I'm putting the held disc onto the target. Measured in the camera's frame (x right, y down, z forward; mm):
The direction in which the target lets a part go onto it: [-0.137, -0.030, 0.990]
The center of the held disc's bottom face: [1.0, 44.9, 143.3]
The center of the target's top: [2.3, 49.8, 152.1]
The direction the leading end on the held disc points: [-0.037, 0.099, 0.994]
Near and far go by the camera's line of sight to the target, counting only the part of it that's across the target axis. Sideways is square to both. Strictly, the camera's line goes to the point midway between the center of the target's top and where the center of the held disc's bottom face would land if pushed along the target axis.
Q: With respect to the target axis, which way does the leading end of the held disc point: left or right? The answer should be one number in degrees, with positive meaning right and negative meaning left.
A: 2

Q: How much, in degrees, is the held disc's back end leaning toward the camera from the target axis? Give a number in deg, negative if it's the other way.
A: 9

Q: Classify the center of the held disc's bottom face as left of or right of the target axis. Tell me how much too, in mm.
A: left, 0.3 mm

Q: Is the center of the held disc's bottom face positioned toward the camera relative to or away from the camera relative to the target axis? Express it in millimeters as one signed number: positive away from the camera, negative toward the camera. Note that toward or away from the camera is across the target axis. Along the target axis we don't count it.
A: -5.8
